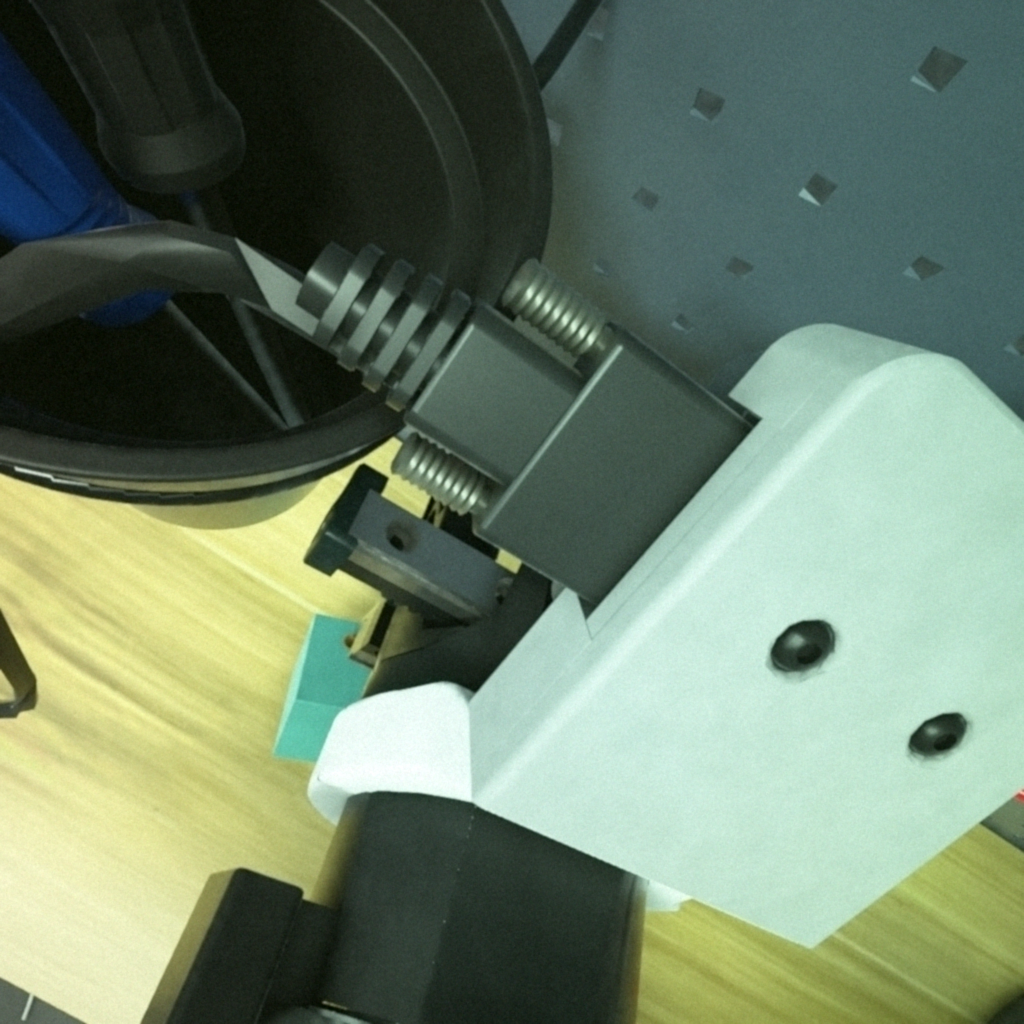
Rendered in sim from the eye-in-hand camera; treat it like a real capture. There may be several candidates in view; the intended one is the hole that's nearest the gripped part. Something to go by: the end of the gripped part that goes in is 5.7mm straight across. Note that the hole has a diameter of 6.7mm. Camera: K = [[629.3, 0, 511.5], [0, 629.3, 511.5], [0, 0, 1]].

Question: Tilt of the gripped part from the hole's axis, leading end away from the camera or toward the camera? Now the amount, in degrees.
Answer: Hard to tell from this view: probably between 3° toward and 27° away. A closer look or another angle would help.
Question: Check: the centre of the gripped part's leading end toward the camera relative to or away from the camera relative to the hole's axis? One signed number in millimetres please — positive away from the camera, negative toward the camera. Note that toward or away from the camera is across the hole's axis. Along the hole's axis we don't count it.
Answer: 0.5
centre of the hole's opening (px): [352, 641]
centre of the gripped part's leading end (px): [354, 635]
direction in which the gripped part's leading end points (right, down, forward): [-0.58, 0.51, 0.64]
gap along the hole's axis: 4.0 mm
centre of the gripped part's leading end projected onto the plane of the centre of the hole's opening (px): [351, 640]
